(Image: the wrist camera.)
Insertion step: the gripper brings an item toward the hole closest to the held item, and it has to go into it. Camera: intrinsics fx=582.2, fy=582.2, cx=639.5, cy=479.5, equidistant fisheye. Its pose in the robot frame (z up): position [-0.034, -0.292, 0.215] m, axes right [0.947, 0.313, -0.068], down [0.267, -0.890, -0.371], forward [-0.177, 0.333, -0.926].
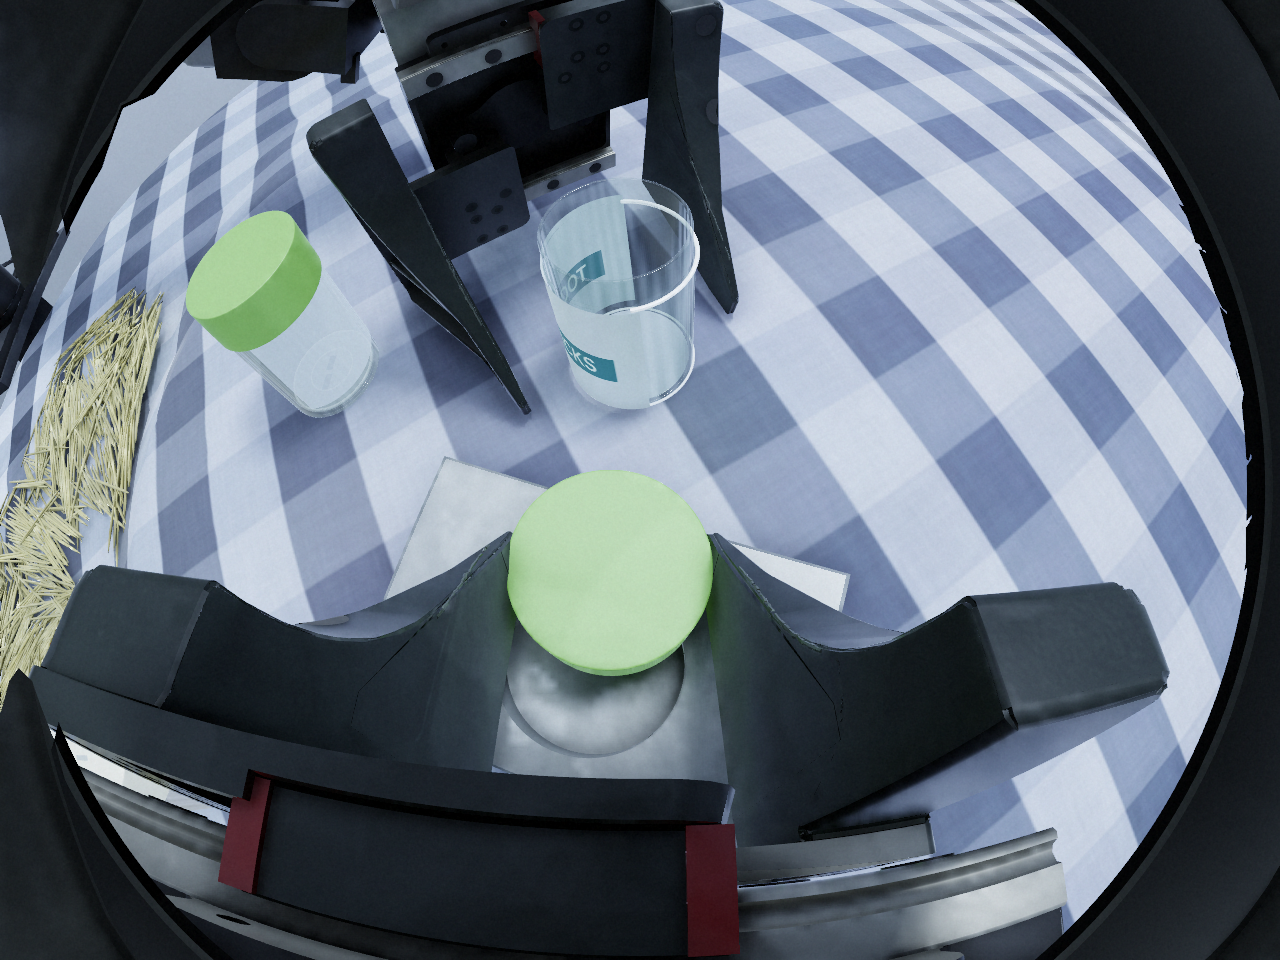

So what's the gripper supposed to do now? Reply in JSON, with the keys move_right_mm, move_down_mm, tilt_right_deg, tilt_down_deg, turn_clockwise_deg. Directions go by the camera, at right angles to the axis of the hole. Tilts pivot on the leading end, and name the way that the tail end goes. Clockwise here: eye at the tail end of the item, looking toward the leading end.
{"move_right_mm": -7.2, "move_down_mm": 20.7, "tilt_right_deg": -5, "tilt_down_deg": 1, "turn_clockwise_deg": 0}

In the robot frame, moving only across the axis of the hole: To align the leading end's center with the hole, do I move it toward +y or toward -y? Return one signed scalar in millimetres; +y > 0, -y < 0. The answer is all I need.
-21.9

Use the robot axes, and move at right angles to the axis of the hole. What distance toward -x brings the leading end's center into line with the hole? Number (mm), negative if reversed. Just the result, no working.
0.4

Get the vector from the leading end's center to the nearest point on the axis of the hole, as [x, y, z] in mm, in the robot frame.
[-0.4, -21.9, 0.0]

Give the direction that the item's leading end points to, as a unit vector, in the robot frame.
[-0.08, -0.04, -1.00]

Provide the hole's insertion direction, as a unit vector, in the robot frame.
[0.00, 0.00, -1.00]
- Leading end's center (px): [611, 584]
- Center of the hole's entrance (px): [586, 662]
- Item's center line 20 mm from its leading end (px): [608, 566]
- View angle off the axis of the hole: 10°
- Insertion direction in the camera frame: [0.07, 0.37, 0.93]

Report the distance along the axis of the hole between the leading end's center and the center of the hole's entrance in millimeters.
Hard to tell when looking along the axis: about 0 to 17 mm. A look from the side would help.
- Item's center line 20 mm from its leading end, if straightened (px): [601, 568]
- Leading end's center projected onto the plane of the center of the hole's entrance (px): [613, 588]
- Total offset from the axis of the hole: 21.9 mm
